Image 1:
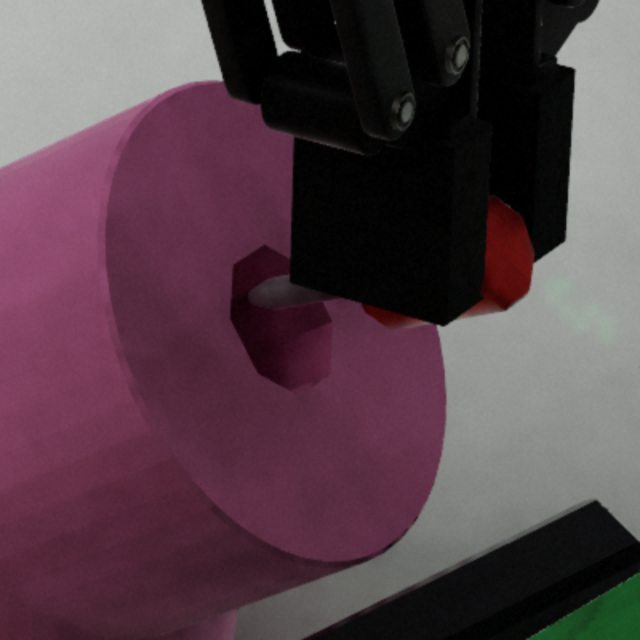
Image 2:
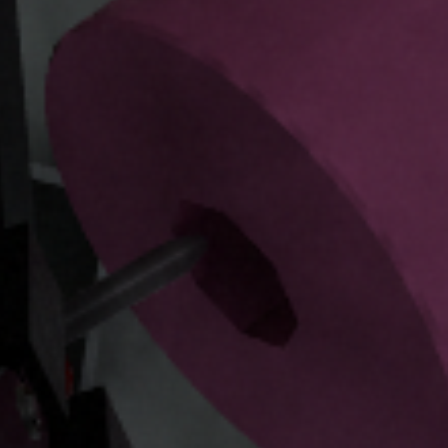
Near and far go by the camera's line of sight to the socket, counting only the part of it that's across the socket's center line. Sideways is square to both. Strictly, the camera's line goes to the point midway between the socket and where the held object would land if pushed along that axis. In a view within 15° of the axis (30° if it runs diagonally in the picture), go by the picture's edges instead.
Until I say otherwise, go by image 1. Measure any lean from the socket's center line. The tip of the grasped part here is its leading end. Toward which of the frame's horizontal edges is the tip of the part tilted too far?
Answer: Toward the top edge

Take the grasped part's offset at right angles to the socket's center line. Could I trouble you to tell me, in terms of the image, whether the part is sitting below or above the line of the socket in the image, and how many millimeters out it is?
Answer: Above, 3.4 mm

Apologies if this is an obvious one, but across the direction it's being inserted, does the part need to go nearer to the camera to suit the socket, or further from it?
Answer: further
